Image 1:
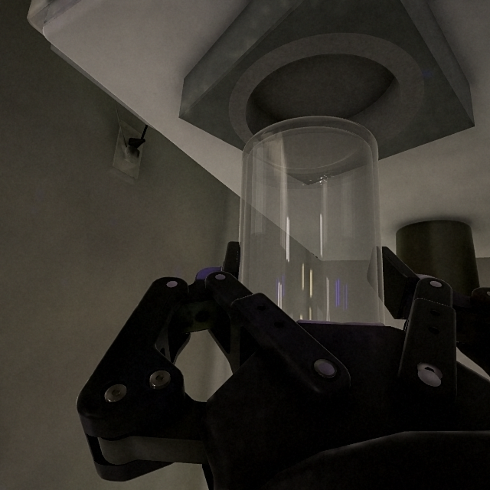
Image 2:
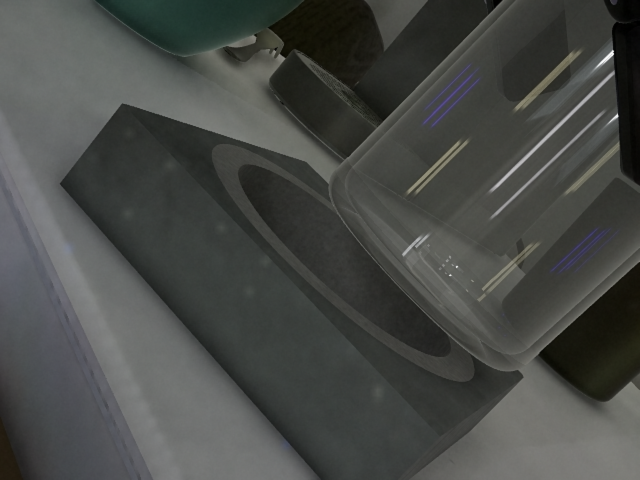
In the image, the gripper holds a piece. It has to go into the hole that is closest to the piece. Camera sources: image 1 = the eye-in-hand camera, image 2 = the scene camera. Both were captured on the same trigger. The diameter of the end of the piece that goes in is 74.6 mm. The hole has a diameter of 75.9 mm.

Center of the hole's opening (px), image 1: (318, 117)
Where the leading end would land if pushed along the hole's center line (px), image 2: (398, 296)
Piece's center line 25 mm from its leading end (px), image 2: (478, 218)
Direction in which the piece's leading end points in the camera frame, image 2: [-0.70, 0.70, 0.15]
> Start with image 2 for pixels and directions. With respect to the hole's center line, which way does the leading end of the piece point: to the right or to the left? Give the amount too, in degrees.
3 deg left
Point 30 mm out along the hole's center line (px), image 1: (317, 170)
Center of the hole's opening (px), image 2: (347, 256)
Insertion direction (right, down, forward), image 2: [-0.65, 0.73, 0.22]
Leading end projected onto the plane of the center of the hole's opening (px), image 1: (306, 139)
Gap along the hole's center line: 5.9 mm
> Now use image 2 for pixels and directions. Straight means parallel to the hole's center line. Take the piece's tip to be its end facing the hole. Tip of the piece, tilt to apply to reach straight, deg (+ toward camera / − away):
-4°
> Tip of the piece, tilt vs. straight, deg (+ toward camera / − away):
4°
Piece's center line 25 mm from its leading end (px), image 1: (306, 190)
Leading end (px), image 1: (306, 148)
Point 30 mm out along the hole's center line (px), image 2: (420, 174)
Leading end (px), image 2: (413, 281)
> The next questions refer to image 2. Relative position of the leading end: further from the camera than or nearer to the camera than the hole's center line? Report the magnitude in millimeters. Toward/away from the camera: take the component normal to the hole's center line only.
6.9 mm further
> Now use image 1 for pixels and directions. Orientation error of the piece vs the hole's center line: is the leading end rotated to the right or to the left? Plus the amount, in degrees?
1 deg left
